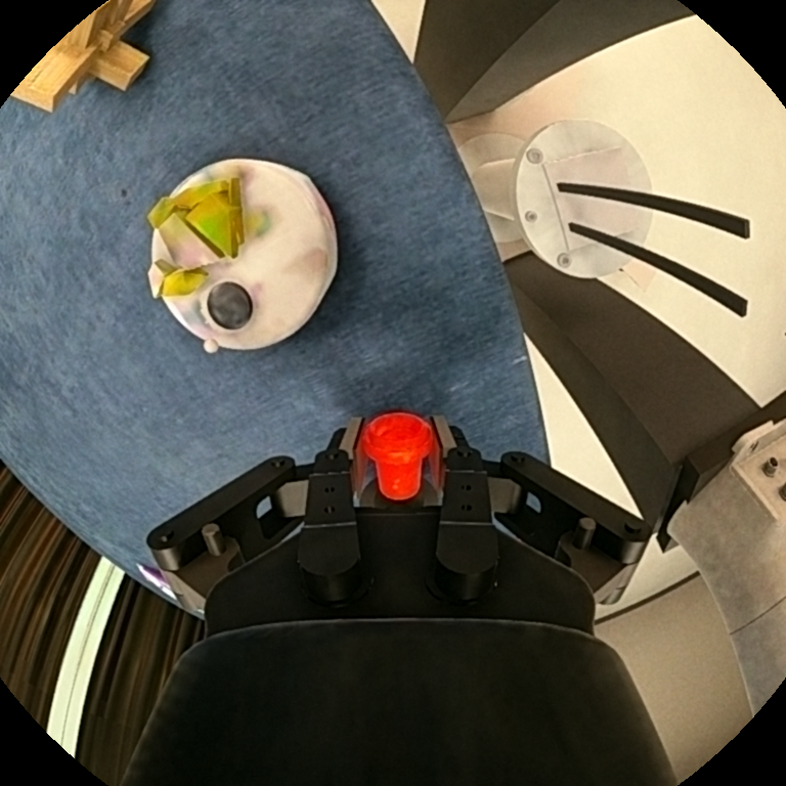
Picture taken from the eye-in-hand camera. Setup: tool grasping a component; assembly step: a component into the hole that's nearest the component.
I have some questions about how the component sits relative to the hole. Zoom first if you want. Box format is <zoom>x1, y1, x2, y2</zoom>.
<zoom>340, 390, 490, 540</zoom>
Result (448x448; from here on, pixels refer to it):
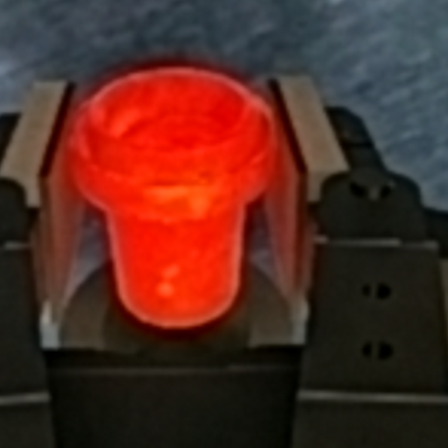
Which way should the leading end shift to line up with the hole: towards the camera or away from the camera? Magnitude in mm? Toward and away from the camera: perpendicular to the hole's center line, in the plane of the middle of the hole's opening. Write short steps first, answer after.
Leading end at [178, 293], hole at [176, 328]
Gap along the axis ≈ 9.4 mm
Pushed straight in, it lands at [179, 326]
Its miss has a component of 1.9 px away from the camera
Scale that way ≈ 4.61 px/mm
Offset = 1.9 / 4.61 = 0.4 mm
So: towards, 0.4 mm
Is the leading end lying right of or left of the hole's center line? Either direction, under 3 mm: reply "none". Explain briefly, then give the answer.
Leading end at [178, 293], hole at [176, 328]
Gap along the axis ≈ 9.4 mm
Pushed straight in, it lands at [179, 326]
Its miss has a component of 3.3 px right
Scale that way ≈ 5.84 px/mm
Offset = 3.3 / 5.84 = 0.6 mm
So: none
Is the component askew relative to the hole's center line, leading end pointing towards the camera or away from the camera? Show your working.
If it were straight, the component would be seen about 38° from end-on
It's seen about 50° from end-on
Its back end leans 50 - 38 = 12° away from the camera, so its leading end points towards the camera
So: towards
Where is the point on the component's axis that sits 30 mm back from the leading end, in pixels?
[172, 139]
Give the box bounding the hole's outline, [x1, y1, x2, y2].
[101, 271, 251, 390]
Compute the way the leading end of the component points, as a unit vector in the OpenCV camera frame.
[0.04, 0.91, 0.41]
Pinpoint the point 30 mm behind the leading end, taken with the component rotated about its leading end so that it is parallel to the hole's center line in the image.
[174, 163]
